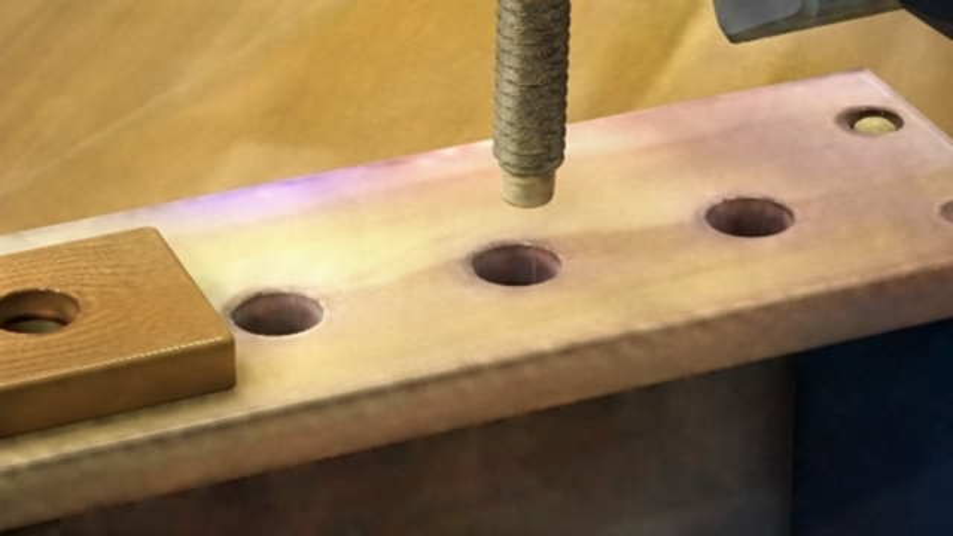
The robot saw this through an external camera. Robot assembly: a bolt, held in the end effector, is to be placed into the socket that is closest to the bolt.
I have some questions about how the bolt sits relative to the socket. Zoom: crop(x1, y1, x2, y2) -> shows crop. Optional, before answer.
crop(340, 0, 730, 390)
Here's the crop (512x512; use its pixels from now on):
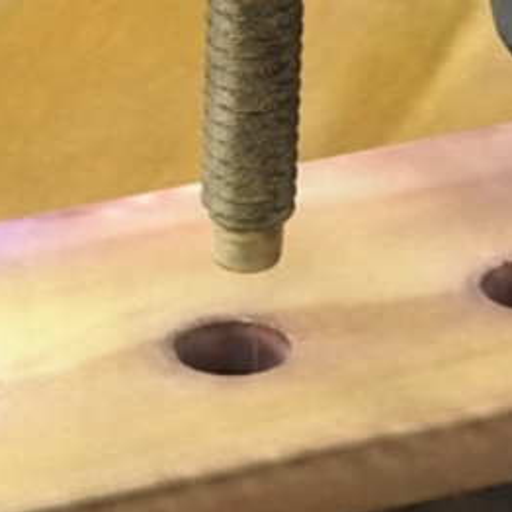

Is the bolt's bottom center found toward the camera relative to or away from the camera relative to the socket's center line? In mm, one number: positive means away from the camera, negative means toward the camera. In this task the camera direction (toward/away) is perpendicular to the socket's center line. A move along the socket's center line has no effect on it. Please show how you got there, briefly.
Bottom at (246,257), socket at (233,346)
Gap along the axis ≈ 11.2 mm
Pushed straight in, it lands at (247,340)
Its miss has a component of 6.0 px away from the camera
Scale that way ≈ 3.94 px/mm
Offset = 6.0 / 3.94 = 1.5 mm
=> 1.5

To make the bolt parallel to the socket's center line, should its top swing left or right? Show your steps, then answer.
Bottom at (246,257)
30 mm back along its center line: (254,38)
If it were straight, that would be at (244,29)
The difference has a component of 10.3 px right
At about 8.59 px/mm, that's 10.3 / 8.59 = 1.2 mm
Its top leans asin(1.2 / 30) = 2° that way, so its bottom points left
=> Left

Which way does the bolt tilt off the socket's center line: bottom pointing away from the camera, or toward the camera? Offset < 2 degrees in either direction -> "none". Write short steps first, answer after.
Bottom at (246,257)
30 mm back along its center line: (254,38)
If it were straight, that would be at (244,29)
The difference has a component of 8.5 px toward the camera
At about 3.59 px/mm, that's 8.5 / 3.59 = 2.4 mm
Its top leans asin(2.4 / 30) = 5° that way, so its bottom points away from the camera
=> Away

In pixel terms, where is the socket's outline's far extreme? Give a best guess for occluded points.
(233,318)

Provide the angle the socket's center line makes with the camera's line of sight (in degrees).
62 degrees

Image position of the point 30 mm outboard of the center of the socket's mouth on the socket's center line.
(230,121)

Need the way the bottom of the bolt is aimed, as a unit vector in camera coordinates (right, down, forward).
[-0.02, 0.84, 0.54]
